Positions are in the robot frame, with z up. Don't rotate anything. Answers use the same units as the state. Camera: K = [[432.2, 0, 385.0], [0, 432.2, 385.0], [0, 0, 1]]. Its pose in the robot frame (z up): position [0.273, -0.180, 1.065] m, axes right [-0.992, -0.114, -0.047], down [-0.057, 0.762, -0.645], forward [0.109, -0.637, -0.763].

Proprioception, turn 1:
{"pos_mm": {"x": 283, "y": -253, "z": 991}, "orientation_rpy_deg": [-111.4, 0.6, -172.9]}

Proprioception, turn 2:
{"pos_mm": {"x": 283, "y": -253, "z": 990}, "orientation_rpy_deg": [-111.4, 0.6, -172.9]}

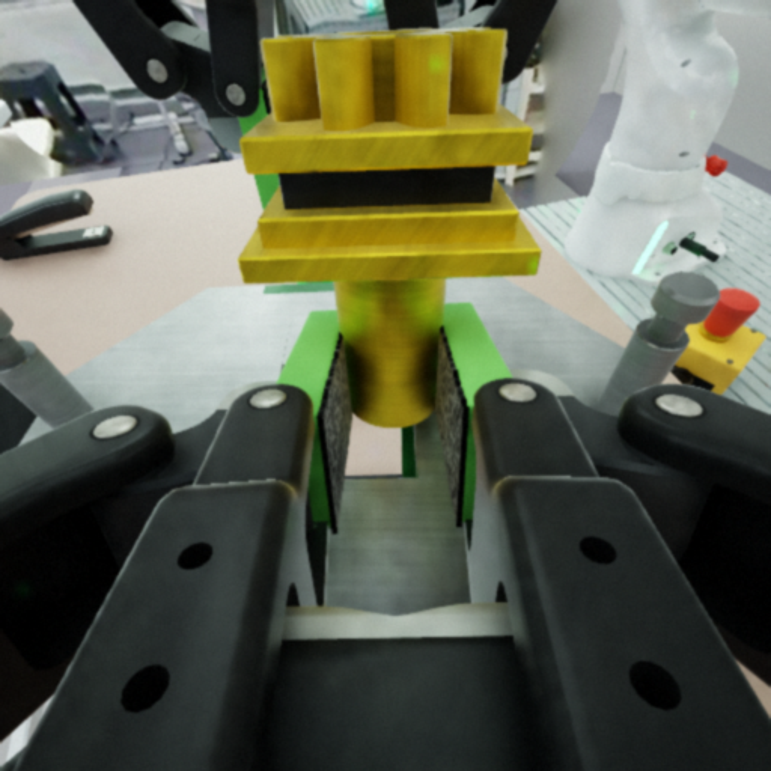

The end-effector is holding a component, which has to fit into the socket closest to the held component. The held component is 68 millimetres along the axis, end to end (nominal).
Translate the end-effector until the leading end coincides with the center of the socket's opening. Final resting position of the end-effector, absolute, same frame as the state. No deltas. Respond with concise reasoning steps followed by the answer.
Now at {"x": 283, "y": -253, "z": 990}
Move by {"x": 13, "y": 1, "z": -7}
x: 283 + 13 = 296
y: -253 + 1 = -252
z: 990 - 7 = 983
Answer: {"x": 296, "y": -252, "z": 983}
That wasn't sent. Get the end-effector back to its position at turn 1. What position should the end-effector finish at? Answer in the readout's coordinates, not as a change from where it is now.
{"x": 283, "y": -253, "z": 991}
